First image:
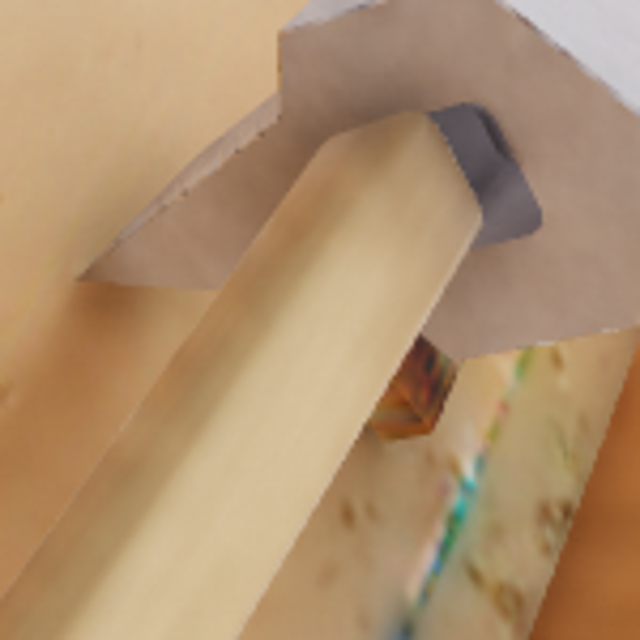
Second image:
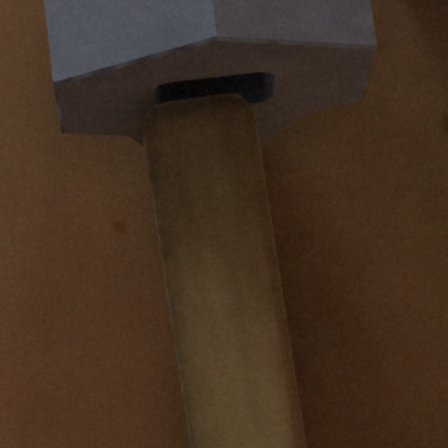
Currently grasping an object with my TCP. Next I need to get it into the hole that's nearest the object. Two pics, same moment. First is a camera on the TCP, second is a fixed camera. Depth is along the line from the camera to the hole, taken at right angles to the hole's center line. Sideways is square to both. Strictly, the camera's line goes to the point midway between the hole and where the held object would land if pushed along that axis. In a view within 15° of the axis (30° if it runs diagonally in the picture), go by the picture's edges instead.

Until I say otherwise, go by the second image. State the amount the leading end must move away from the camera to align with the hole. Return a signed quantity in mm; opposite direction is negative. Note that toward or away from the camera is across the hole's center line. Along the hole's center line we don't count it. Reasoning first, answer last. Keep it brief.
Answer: The second image: leading end at [196, 113], hole at [214, 92]
The first image: leading end at [408, 174], hole at [458, 179]
Let g be the gap along the axis, d the offset away from the second image's camera, and s the offset to the right in the second image
s ≈ -3.6 mm
In the second image it looks 3.2 mm out along the axis: 0.96 g + 0.27 d = 3.2
In the first image it looks 3.7 mm out along the axis: 0.64 g + 0.69 d + 0.35 s = 3.7
Solving: g = 1.8 mm, d = 5.5 mm
Answer: -5.5
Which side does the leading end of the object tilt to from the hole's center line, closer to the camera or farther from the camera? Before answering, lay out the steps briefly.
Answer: If it were straight, the object would be seen about 75° from end-on
It's seen about 68° from end-on
Its rear end leans 75 - 68 = 7° closer to the camera, so its leading end points farther from the camera
Answer: Farther
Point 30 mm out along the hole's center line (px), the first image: [361, 300]
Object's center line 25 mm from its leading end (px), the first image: [345, 271]
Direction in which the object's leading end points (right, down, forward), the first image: [0.41, -0.57, 0.71]
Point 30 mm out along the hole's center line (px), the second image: [236, 262]
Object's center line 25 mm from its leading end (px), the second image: [217, 248]
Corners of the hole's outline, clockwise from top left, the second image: [154, 84], [276, 70], [272, 101], [155, 114]
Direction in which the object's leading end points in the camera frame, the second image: [-0.14, -0.91, 0.39]
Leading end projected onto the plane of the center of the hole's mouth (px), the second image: [195, 104]
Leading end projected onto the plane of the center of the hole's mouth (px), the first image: [413, 168]
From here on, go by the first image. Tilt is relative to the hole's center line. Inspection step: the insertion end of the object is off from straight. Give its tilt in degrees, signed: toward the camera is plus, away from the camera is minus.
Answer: -5°
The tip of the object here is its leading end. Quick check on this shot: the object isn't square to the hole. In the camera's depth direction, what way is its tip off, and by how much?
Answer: Away from the camera, 5°
